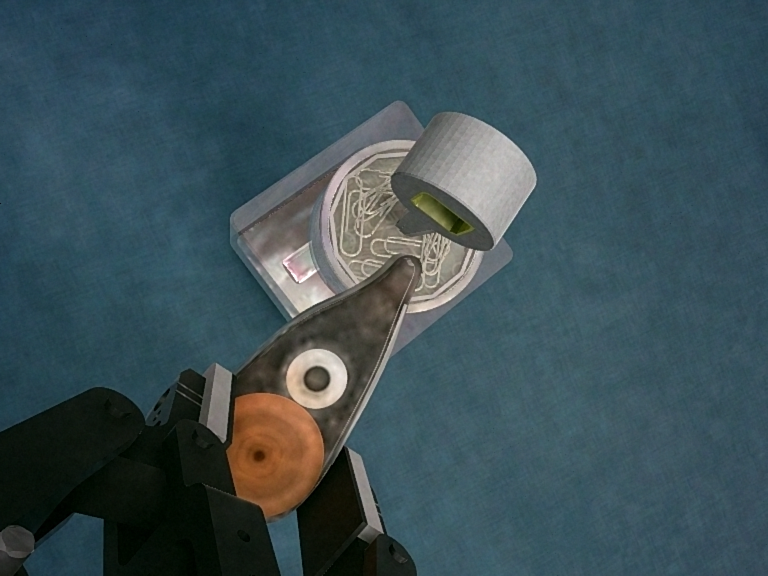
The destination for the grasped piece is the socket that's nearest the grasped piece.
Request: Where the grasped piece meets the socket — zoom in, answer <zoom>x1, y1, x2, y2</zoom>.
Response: <zoom>290, 130, 580, 420</zoom>
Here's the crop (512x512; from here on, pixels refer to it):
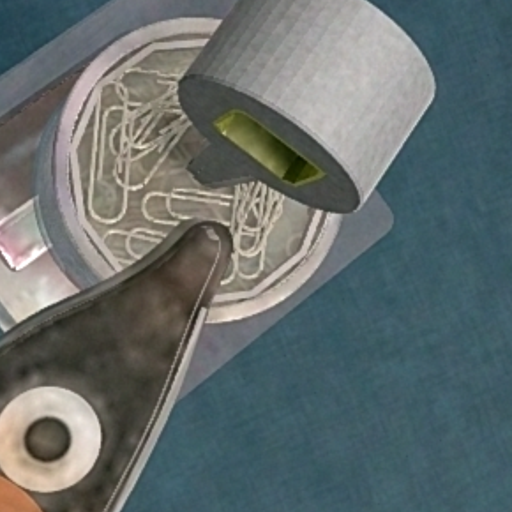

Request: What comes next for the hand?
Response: Tilt the grasped piece's tail end 4 degrees right and 8 degrees to the near side, pivoting on its leading end. Turn it 3 degrees counterclockwise, as seen from its tail end. Shift the grasped piece 2.2 mm to the near side. Then push it straight in.

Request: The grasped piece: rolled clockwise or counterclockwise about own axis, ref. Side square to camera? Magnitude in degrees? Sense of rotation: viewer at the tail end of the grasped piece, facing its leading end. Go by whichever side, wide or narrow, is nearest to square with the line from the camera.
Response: 13 degrees clockwise

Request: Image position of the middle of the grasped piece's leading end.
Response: (218, 223)

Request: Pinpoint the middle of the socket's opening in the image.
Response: (266, 149)

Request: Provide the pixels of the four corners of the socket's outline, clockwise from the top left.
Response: (213, 126), (241, 109), (322, 173), (289, 184)

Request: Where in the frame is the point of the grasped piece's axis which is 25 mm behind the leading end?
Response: (122, 344)

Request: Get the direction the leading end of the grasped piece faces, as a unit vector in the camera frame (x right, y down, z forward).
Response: [0.62, -0.78, 0.03]

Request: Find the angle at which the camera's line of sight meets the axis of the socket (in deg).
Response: 72

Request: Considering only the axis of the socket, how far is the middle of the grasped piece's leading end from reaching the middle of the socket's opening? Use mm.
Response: 14.1 mm

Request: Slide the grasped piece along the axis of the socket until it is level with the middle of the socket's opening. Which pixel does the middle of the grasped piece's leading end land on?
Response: (266, 153)
